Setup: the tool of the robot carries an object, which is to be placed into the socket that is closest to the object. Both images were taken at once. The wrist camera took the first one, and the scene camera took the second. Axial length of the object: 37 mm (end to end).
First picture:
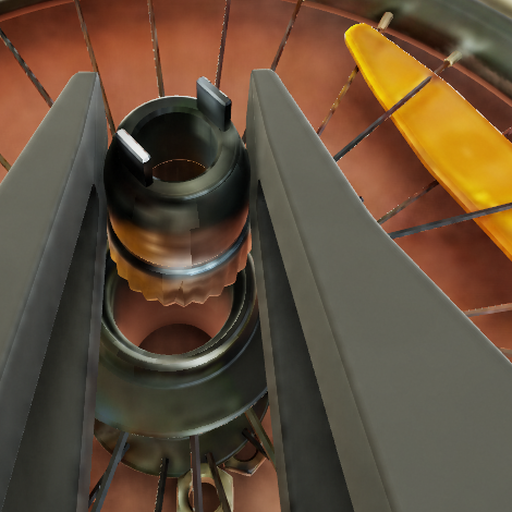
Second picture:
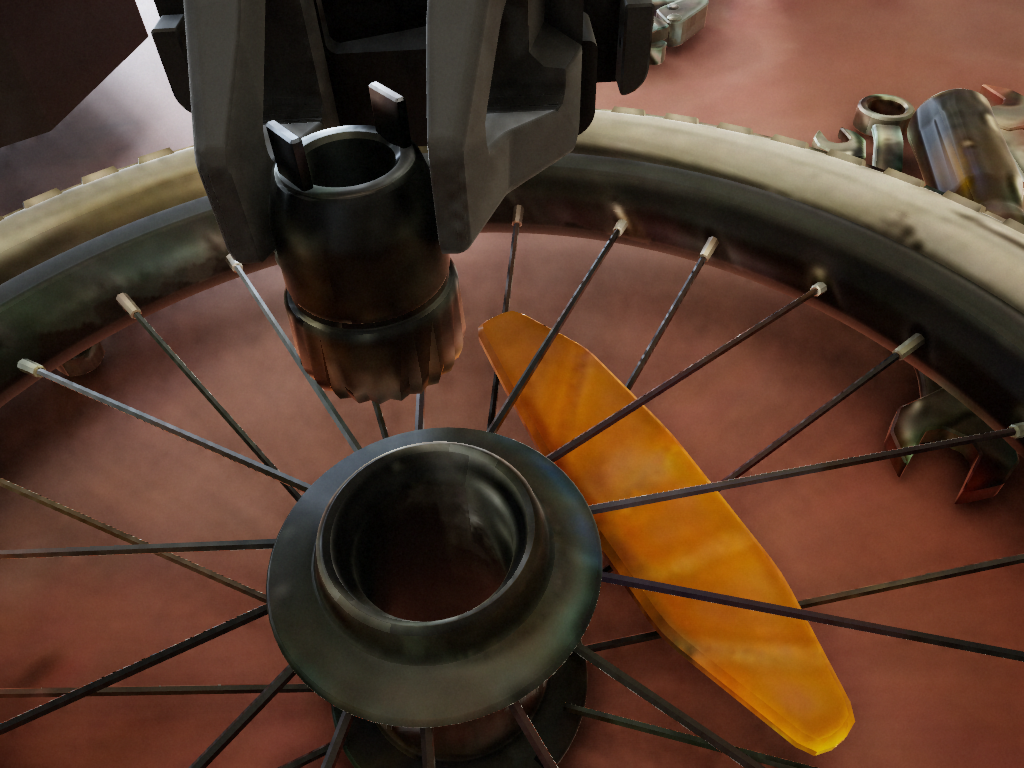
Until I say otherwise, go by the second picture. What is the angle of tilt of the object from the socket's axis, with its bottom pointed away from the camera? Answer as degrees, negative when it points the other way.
0
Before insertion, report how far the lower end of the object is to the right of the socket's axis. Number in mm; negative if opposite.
-1
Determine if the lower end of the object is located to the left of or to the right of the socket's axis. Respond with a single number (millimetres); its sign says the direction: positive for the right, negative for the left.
-1
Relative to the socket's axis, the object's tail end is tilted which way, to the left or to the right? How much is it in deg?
Right, 1 degree
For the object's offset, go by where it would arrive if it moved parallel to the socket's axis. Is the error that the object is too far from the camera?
Yes
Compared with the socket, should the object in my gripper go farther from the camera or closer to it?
It should go closer to the camera.
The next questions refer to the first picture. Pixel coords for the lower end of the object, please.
(181, 245)
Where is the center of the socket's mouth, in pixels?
(170, 280)
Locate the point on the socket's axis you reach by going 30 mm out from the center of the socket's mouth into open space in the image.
(165, 212)
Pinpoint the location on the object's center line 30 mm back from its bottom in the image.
(175, 146)
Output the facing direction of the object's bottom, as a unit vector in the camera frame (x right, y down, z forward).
[-0.03, 0.63, 0.78]
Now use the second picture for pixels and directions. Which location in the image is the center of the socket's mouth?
(429, 526)
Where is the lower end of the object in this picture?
(385, 350)
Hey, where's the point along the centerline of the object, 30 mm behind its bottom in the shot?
(348, 166)
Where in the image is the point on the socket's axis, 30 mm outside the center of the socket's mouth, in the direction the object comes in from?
(405, 409)
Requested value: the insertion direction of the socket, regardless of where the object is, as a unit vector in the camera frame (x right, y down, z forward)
[0.04, 0.69, 0.73]
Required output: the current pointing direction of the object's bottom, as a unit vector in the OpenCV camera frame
[0.03, 0.69, 0.72]
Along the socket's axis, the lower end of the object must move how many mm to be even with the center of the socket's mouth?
33 mm
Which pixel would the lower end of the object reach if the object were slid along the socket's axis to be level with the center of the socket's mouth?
(414, 486)
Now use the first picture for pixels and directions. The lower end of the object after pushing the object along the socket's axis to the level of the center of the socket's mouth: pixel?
(184, 317)
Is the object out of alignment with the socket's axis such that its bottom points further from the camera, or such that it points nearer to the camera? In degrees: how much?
0 degrees
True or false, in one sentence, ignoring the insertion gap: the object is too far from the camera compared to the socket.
False, it is not too far from the camera.
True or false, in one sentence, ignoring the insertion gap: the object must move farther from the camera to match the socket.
True, it must move farther from the camera.
